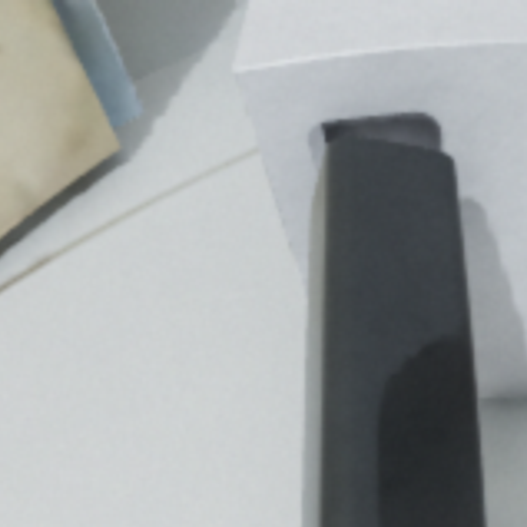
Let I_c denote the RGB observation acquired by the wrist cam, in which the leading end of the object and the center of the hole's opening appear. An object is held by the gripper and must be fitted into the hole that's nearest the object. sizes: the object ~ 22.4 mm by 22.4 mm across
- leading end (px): (380, 185)
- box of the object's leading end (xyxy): [306, 129, 461, 236]
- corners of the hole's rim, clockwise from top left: (303, 124), (438, 110), (449, 207), (327, 218)
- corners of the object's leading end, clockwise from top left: (329, 129), (461, 152), (425, 236), (306, 219)
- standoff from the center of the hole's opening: 15 mm
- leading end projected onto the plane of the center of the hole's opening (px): (380, 140)
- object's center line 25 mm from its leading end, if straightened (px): (381, 276)

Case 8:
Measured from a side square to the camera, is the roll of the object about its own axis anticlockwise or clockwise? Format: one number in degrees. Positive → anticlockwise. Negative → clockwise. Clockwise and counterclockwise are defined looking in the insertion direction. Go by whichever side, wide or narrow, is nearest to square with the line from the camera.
-15

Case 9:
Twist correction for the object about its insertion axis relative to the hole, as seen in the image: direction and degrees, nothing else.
counterclockwise 21°

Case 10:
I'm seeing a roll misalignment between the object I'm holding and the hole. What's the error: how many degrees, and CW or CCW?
21° CW

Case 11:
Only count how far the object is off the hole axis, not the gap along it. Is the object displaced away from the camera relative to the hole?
No

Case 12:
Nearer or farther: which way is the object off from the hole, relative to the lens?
Nearer

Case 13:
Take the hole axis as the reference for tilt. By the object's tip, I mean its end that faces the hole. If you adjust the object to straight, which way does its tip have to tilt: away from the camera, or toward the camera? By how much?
Away from the camera, 4 degrees

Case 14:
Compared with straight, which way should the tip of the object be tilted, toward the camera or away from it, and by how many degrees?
Away from the camera, 4°
